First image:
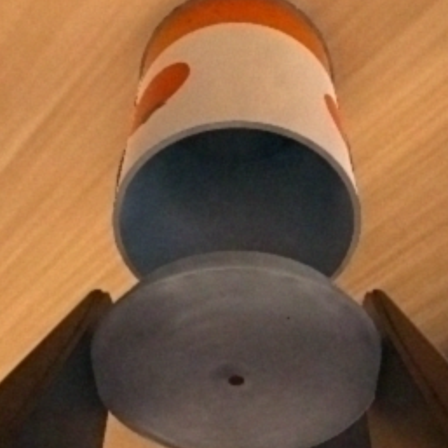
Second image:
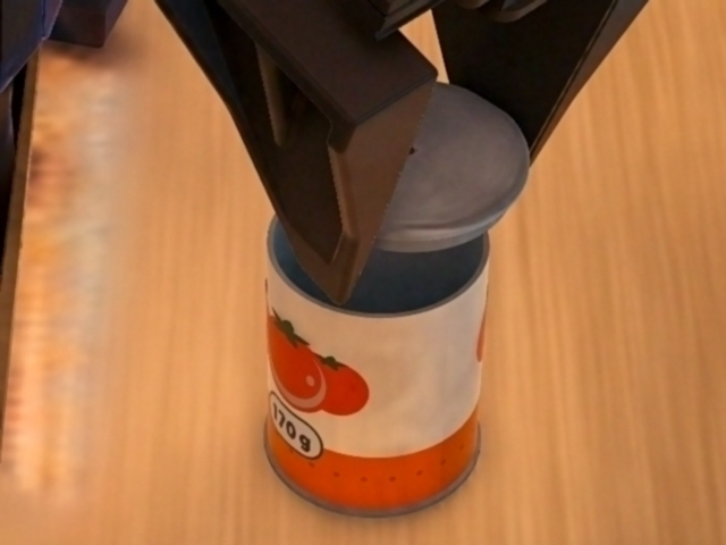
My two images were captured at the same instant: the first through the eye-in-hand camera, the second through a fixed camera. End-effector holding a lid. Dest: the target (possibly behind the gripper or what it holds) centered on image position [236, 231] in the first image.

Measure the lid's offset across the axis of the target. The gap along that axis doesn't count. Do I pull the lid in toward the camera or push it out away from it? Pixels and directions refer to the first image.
Pull it in toward the camera, 8 mm.
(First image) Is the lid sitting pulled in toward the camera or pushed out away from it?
Pushed out away from the camera, 8 mm.
